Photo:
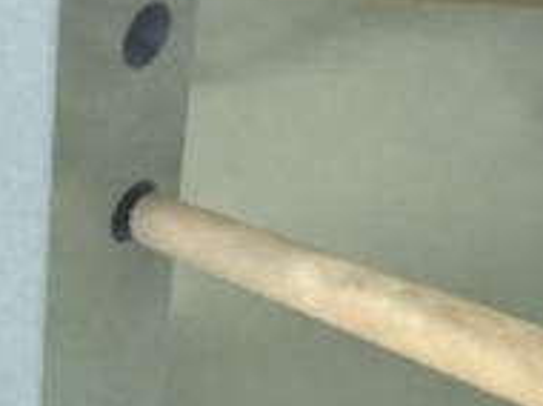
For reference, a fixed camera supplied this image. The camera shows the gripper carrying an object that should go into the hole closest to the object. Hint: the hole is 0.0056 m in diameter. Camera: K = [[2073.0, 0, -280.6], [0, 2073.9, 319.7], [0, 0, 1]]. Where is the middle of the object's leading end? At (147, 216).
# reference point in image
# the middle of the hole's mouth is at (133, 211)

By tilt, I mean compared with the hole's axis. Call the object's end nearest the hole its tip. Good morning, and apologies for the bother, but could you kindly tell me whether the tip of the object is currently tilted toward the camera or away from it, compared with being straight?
Away
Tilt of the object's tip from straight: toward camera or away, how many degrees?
Away, 9°
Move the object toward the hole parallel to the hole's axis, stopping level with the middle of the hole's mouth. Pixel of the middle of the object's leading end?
(122, 203)
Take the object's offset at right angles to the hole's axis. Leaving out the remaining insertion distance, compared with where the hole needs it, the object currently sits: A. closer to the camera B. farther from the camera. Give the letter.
A
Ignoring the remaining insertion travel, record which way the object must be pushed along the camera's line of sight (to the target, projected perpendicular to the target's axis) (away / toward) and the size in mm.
Away, 2.2 mm
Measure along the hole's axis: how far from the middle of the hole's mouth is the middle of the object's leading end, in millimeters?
2.6 mm
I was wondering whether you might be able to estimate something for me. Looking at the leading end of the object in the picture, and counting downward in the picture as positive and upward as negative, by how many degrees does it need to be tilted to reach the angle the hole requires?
-6°
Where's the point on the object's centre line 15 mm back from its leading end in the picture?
(294, 273)
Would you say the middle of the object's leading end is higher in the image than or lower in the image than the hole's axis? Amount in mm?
0.2 mm higher
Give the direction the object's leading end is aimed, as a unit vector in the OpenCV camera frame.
[-0.58, -0.32, 0.75]
